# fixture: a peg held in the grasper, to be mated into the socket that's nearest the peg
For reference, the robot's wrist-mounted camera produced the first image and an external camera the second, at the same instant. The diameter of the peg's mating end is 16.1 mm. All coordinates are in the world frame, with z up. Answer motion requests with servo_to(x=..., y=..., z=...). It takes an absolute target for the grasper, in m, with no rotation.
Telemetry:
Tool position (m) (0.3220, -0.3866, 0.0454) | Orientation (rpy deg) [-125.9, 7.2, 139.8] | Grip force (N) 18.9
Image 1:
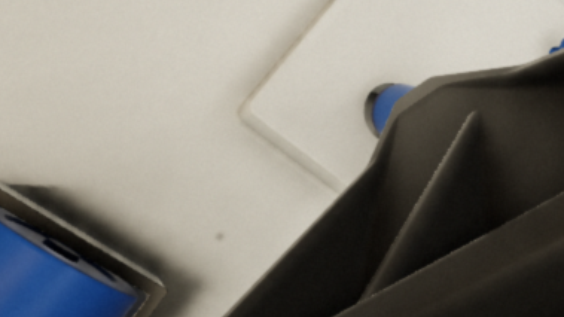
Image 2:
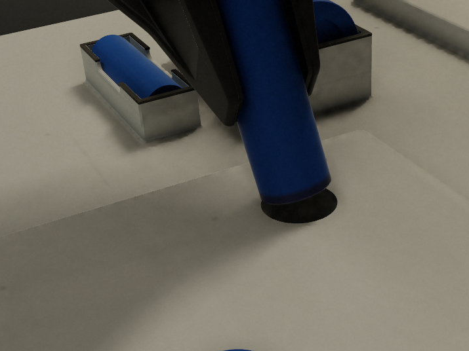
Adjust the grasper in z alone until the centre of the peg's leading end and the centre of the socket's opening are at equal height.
servo_to(x=0.3220, y=-0.3866, z=0.0422)

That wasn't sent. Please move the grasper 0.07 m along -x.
servo_to(x=0.2520, y=-0.3866, z=0.0454)
